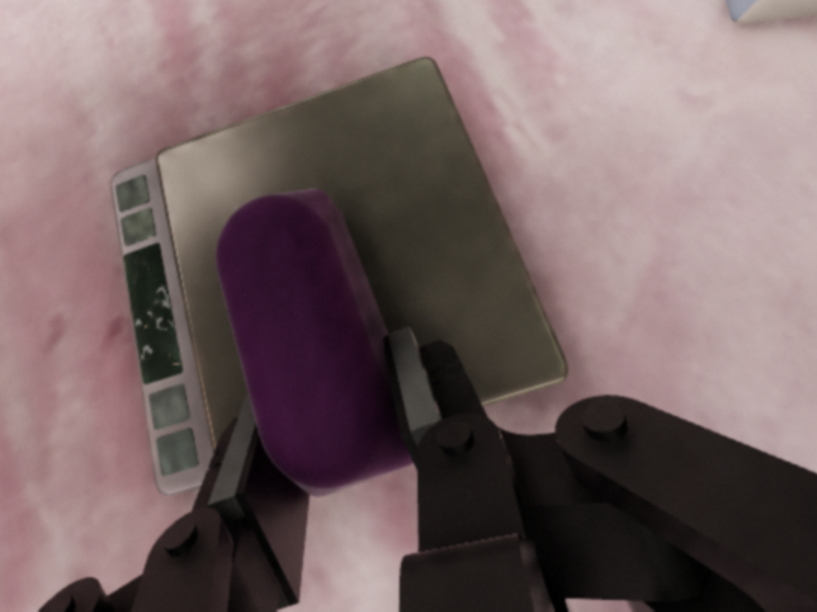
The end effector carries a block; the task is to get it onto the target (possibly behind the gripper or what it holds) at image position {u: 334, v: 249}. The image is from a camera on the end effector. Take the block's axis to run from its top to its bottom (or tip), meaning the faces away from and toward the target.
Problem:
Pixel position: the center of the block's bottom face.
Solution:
[330, 330]
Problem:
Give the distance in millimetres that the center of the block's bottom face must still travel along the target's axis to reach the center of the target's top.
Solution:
Can't tell exactly from nearly end-on: roughly 0 to 10 mm. A side view would settle it.
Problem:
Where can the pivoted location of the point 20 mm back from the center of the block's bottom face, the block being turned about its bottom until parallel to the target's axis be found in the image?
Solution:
[317, 329]
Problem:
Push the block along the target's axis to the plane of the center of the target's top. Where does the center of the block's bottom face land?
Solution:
[334, 330]
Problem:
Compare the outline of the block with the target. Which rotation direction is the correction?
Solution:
Clockwise
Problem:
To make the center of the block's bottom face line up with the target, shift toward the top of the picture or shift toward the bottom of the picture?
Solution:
Up
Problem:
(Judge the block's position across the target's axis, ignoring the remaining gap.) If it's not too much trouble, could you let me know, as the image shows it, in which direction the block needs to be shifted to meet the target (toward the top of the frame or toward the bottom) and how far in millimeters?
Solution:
Toward the top of the frame, 21.9 mm
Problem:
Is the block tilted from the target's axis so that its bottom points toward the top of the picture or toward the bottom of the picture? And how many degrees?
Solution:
0°
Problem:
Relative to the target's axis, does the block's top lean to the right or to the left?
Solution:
Left
